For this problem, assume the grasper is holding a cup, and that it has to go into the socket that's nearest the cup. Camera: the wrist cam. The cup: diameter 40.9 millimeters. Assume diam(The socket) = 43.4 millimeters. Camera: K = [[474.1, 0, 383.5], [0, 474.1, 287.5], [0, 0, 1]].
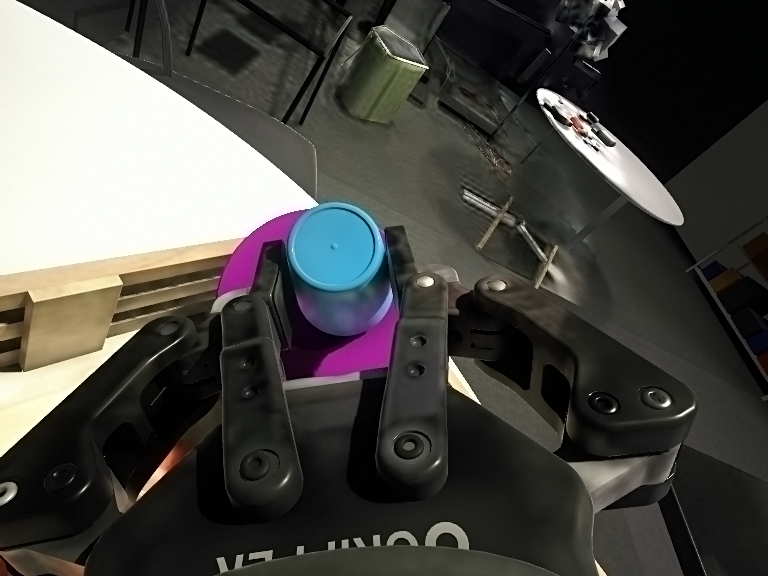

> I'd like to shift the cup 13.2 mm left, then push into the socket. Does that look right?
Yes. It's already straight, so go ahead.
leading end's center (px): (345, 288)
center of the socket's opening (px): (315, 299)
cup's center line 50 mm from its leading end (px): (334, 249)
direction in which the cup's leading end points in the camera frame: [-0.01, 0.25, 0.97]
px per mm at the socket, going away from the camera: 2.3
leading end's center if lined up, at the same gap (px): (314, 297)
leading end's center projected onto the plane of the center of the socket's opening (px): (345, 290)
